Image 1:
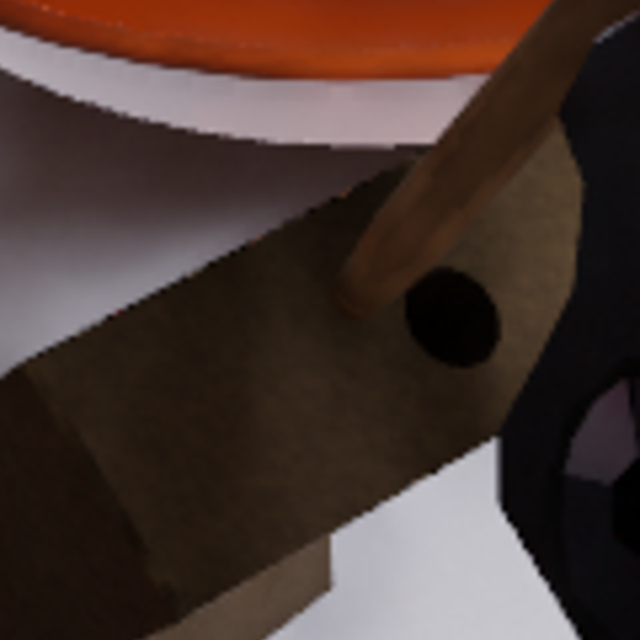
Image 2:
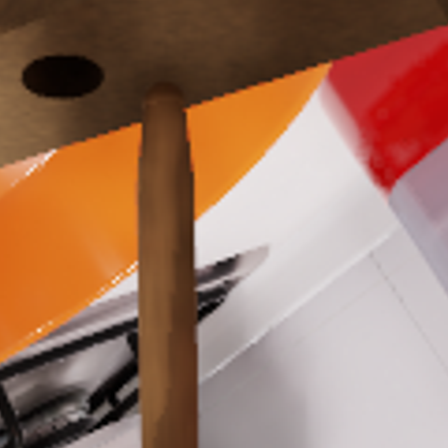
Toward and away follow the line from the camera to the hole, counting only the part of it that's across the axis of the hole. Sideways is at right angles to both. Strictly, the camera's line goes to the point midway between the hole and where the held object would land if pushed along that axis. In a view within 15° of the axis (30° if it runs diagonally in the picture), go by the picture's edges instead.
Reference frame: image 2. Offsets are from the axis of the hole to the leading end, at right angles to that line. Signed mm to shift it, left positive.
8.6 mm
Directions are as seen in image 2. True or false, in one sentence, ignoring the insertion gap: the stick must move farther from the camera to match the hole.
True, it must move farther from the camera.
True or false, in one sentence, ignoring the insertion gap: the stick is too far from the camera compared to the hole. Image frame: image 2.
False, it is not too far from the camera.
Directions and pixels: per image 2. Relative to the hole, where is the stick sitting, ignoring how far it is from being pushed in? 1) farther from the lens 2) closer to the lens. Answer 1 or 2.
2
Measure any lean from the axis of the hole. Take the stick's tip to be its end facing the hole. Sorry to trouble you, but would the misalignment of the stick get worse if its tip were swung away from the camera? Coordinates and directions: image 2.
No
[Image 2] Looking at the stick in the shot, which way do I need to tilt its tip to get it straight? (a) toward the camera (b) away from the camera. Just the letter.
b
